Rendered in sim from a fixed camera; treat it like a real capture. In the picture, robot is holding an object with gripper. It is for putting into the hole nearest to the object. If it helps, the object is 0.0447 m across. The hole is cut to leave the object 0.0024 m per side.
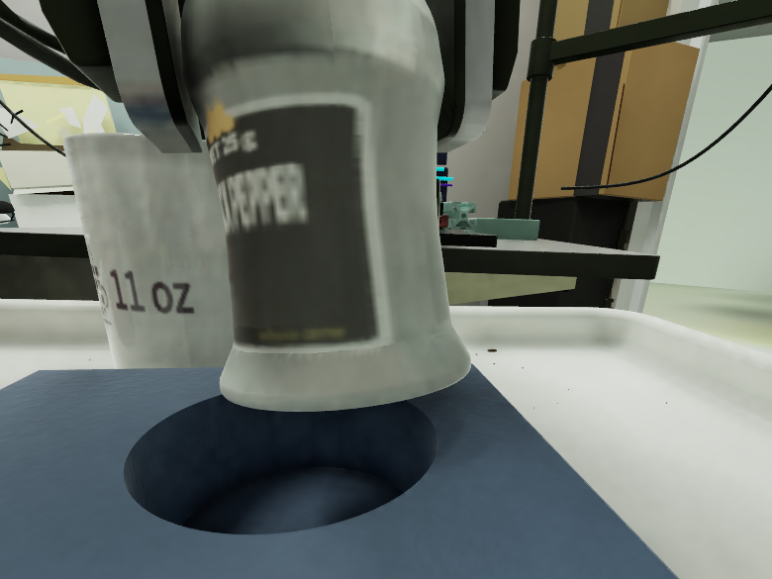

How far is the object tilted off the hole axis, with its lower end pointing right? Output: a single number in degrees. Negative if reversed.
5

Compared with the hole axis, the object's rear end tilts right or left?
left

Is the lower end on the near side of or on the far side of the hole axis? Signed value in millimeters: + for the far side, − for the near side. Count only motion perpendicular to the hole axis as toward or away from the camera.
7.1

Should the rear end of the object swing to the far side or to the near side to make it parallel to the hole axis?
near side

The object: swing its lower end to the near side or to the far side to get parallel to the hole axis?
far side

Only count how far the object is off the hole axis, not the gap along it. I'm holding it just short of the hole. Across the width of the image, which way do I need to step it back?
To the left.

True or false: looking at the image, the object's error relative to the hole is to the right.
True

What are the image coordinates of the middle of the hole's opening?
(295, 433)

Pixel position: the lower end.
(351, 374)

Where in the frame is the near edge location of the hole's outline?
(285, 532)

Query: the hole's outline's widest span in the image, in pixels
315 px

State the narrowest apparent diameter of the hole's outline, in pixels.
148 px

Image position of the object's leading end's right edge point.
(464, 361)

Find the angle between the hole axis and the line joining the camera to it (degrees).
62°

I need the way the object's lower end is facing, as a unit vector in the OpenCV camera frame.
[0.07, 0.97, 0.24]

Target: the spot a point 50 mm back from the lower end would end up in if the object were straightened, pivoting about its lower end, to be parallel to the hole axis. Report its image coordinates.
(347, 49)

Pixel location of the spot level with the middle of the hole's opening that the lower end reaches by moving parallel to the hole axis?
(351, 412)
